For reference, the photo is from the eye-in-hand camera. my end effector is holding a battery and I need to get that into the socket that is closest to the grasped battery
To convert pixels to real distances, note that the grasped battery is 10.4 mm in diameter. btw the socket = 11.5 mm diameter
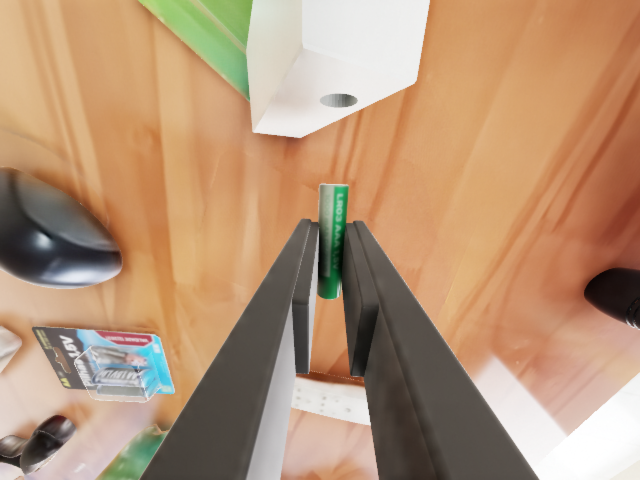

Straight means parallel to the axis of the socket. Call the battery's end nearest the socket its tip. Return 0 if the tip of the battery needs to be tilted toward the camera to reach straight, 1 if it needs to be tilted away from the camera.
0
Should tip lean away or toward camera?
toward
